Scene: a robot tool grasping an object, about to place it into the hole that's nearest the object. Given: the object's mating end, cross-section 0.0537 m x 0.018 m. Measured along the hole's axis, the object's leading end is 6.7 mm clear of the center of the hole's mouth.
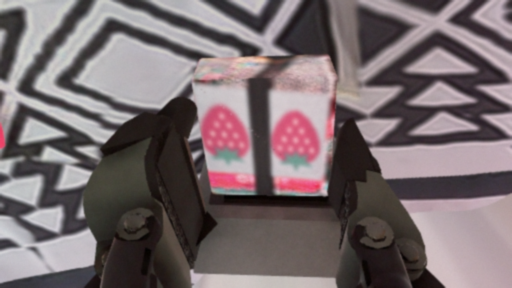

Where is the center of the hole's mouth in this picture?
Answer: [278, 191]

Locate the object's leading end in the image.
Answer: [270, 181]

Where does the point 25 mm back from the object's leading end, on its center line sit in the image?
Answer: [271, 139]

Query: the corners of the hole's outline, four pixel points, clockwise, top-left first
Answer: [223, 178], [331, 181], [338, 206], [219, 202]

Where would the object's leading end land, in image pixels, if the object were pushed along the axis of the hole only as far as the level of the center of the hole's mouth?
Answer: [269, 193]

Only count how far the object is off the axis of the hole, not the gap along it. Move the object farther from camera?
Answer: Yes

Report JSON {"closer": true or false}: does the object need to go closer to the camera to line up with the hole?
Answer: {"closer": false}

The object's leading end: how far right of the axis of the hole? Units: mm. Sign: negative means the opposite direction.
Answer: -4.1

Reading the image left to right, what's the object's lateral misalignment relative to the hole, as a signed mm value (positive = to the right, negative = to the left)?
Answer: -4.1 mm

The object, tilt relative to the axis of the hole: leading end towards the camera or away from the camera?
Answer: away

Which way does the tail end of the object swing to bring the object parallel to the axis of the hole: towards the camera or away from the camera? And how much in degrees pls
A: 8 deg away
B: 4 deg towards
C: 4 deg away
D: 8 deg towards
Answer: A

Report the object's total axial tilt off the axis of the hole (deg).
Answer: 8
